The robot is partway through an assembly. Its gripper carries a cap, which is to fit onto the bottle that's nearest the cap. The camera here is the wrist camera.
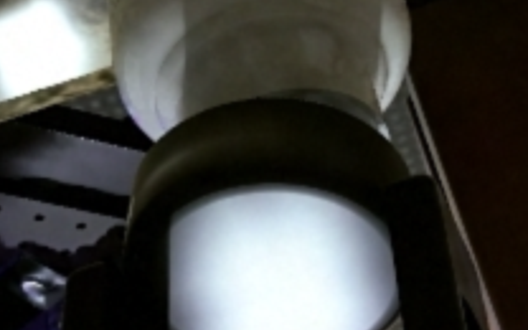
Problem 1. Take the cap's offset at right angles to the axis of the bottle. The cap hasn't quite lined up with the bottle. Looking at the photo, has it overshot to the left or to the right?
It has overshot to the left.

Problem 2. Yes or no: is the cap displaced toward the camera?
Yes

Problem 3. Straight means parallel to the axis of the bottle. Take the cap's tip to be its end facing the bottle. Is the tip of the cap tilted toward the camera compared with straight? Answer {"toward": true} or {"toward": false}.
{"toward": false}

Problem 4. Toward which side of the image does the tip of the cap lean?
Right

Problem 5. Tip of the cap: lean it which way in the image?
Left

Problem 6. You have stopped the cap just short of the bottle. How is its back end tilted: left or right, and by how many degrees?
Left, 8°
